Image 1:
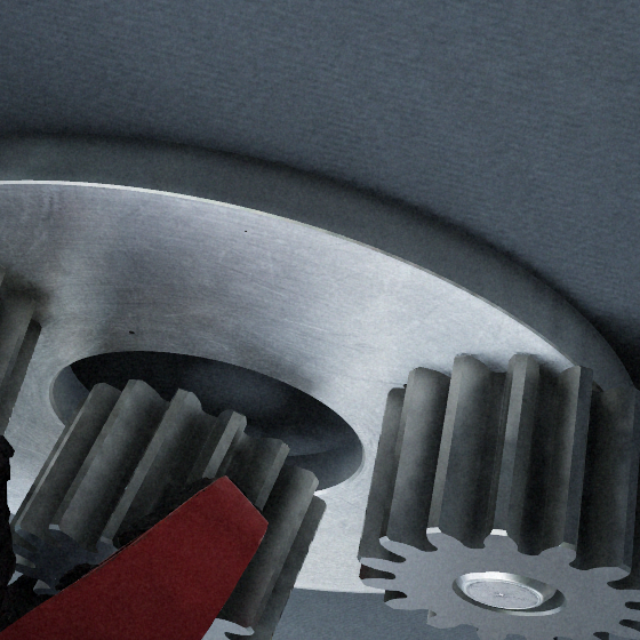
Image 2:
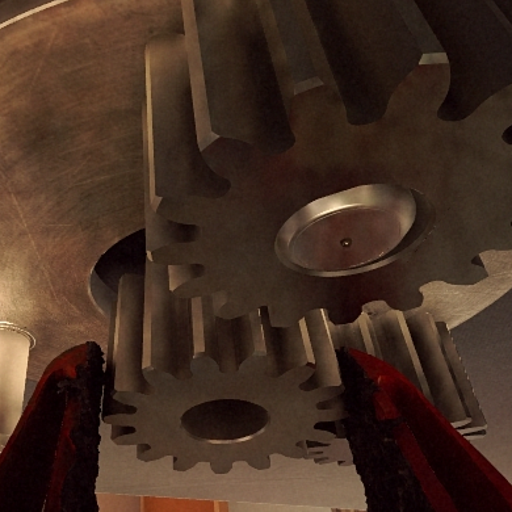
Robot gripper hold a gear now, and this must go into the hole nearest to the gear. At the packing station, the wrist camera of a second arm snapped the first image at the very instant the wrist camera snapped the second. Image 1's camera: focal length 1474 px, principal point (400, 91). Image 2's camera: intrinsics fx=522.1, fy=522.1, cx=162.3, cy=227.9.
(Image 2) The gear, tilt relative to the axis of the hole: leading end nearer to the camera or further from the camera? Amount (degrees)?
further, 11°

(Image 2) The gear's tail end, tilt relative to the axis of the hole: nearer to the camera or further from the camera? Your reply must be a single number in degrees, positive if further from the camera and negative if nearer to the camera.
-11
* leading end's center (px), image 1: (202, 457)
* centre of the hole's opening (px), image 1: (206, 430)
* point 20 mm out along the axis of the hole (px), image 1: (174, 551)
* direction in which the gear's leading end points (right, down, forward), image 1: [0.34, -0.71, 0.62]
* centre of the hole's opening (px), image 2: (209, 288)
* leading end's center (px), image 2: (214, 308)
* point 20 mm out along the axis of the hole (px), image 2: (219, 379)
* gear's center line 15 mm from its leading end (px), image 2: (220, 371)
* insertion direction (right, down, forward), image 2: [-0.04, -0.80, 0.60]
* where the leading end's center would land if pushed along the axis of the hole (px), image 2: (211, 288)
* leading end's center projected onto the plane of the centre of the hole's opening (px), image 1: (209, 430)
